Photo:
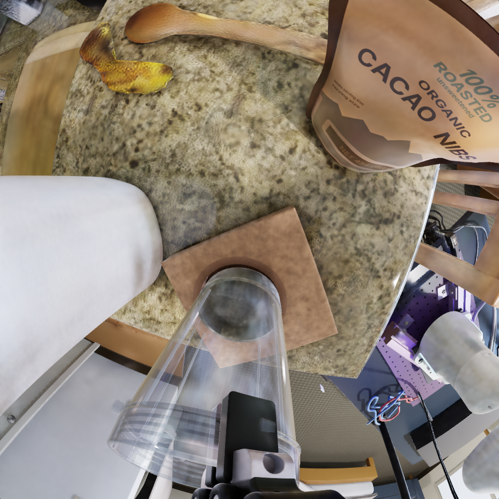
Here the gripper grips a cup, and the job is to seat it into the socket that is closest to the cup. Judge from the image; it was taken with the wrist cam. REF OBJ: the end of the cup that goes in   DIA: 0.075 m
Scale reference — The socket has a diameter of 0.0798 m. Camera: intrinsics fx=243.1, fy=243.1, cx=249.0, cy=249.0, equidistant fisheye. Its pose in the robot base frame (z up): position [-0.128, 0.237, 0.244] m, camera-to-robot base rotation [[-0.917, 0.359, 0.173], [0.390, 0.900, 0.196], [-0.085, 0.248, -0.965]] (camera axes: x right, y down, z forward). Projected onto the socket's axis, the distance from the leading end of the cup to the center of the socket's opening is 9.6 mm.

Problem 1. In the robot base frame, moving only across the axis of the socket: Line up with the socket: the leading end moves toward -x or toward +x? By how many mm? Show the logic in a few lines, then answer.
Move to the right ≈ -1.4 mm, along [-0.79, 0.61, 0.00]
Move further from the camera ≈ 9.5 mm, along [0.61, 0.79, 0.00]
x: -1.4 × -0.79 + 9.5 × 0.61 = 6.9 mm
Final answer: 6.9 mm +x

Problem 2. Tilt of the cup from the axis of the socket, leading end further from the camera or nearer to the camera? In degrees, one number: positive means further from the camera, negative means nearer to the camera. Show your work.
If it were straight, the cup would be seen about 27° from end-on
It's seen about 38° from end-on
Its rear end leans 38 - 27 = 11° further from the camera, so its leading end points nearer to the camera
Final answer: -11

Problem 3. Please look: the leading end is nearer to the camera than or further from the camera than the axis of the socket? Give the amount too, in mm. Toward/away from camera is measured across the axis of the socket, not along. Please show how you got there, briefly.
Leading end at (241, 298), socket at (238, 302)
Gap along the axis ≈ 9.6 mm
Pushed straight in, it lands at (242, 294)
Its miss has a component of 8.6 px nearer to the camera
Scale that way ≈ 0.9 px/mm
Offset = 8.6 / 0.9 = 9.6 mm
Final answer: 9.6 mm nearer

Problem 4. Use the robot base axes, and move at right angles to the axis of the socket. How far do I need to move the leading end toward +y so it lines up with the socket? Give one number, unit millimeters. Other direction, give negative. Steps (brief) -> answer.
Move to the right ≈ -1.4 mm, along [-0.79, 0.61, 0.00]
Move further from the camera ≈ 9.5 mm, along [0.61, 0.79, 0.00]
y: -1.4 × 0.61 + 9.5 × 0.79 = 6.7 mm
Final answer: +6.7

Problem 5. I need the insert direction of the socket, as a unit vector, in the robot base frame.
[0.00, 0.00, -1.00]

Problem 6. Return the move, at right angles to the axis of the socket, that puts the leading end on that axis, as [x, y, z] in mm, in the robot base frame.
[6.8, 6.7, 0.0]

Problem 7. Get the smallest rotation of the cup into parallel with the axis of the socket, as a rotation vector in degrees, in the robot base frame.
[10, -6, 0]
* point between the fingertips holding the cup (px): (244, 405)
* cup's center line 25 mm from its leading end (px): (237, 316)
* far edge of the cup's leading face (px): (234, 324)
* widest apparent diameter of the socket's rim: 80 px
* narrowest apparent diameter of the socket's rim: 70 px
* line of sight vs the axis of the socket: 28°
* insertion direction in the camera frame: [0.09, -0.25, 0.97]
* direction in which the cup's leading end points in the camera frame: [0.11, -0.43, 0.89]
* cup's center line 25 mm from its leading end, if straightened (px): (238, 311)
